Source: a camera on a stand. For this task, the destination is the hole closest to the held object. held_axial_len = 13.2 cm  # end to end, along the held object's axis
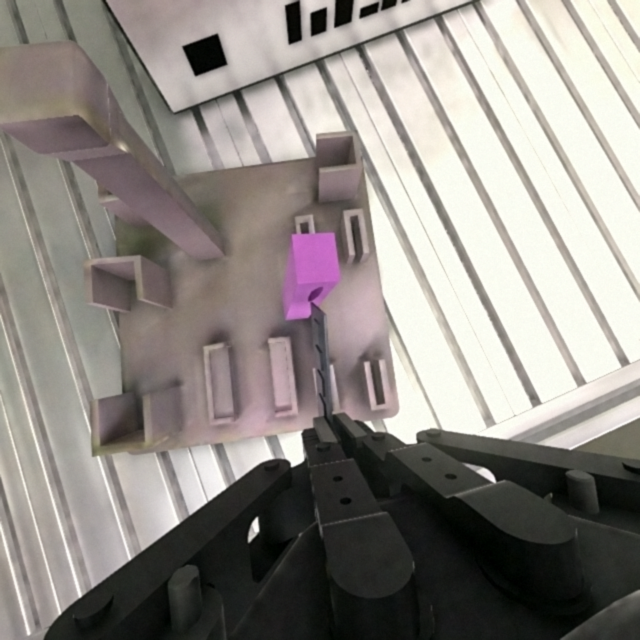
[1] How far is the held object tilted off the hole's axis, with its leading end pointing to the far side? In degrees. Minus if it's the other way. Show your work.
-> If it were straight, the held object would be seen about 81° from end-on
It's seen about 102° from end-on
Its rear end leans 102 - 81 = 21° to the far side, so its leading end points to the near side
Final answer: -21
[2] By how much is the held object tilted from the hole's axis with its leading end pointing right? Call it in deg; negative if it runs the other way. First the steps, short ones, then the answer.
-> Leading end at (317, 307)
50 mm back along its center line: (323, 402)
If it were straight, that would be at (331, 417)
The difference has a component of 6.0 px left
At about 2.07 px/mm, that's 6.0 / 2.07 = 2.9 mm
Its rear end leans asin(2.9 / 50) = 3° that way, so its leading end points right
Final answer: +3
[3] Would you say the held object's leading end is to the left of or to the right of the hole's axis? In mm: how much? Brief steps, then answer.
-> Leading end at (317, 307), hole at (314, 295)
Gap along the axis ≈ 7.5 mm
Pushed straight in, it lands at (315, 292)
Its miss has a component of 1.5 px right
Scale that way ≈ 2.07 px/mm
Offset = 1.5 / 2.07 = 0.7 mm
Final answer: right, 0.7 mm
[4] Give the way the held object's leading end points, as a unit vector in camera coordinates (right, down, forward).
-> [-0.06, -0.96, -0.26]
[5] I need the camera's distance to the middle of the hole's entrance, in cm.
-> 13.9 cm
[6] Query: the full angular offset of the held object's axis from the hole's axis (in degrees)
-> 22°
